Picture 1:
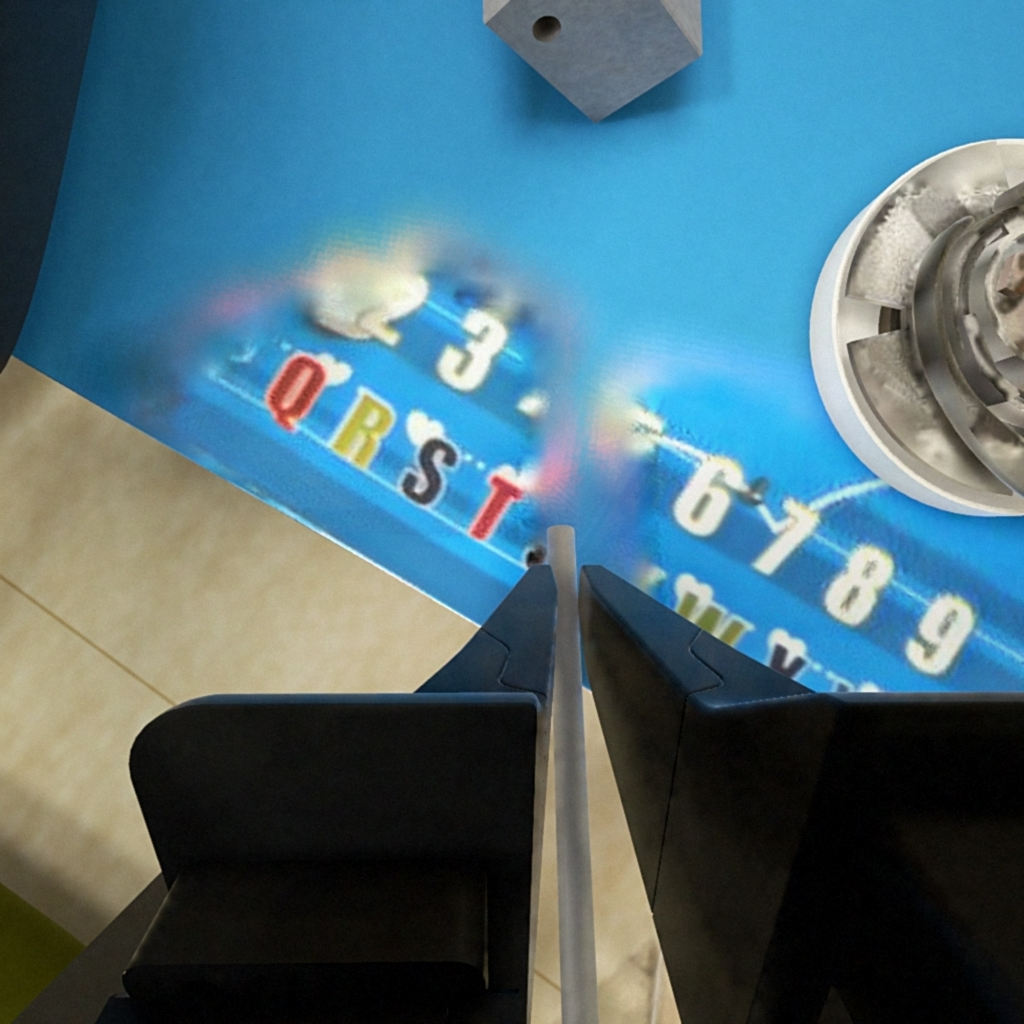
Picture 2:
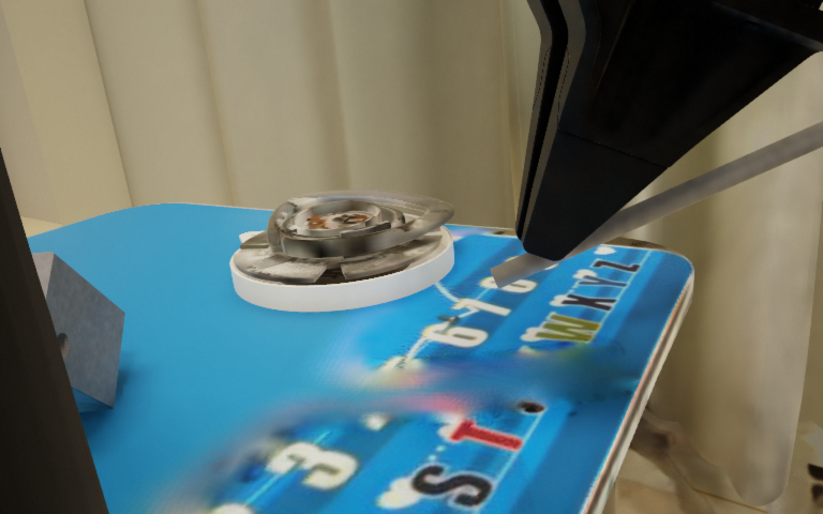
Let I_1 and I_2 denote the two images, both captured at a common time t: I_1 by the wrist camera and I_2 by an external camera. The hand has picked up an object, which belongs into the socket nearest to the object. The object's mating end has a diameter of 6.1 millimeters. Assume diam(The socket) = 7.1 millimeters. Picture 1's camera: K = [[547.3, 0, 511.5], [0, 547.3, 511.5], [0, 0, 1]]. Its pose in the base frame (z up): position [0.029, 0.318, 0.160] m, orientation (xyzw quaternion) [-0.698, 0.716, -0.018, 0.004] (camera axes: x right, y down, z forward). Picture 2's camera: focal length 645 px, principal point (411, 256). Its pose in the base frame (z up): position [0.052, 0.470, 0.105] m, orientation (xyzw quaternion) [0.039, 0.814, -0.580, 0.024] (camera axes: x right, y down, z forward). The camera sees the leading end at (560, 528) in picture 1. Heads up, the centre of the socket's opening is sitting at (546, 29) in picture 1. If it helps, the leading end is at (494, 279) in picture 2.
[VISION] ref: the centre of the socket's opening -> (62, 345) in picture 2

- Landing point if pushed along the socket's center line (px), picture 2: (53, 320)
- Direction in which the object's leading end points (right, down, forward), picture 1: [-0.01, -0.92, 0.39]
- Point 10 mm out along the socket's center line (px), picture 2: (98, 342)
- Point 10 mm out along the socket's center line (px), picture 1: (547, 69)
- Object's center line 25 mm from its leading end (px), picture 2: (579, 241)
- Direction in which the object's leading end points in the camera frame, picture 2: [-0.90, 0.42, 0.13]
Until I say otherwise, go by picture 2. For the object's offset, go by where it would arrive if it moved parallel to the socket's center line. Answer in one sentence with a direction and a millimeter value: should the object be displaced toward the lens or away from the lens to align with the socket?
It should be displaced 4.0 mm away from the lens.
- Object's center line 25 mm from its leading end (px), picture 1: (565, 643)
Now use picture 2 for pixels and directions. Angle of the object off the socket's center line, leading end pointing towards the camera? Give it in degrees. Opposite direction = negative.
-10
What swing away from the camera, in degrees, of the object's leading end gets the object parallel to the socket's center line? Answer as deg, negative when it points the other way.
-10
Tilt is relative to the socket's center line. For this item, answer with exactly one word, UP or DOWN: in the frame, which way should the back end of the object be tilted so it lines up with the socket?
DOWN
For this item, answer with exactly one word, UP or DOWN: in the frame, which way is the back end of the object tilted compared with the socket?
UP
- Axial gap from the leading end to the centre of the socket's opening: 121.3 mm
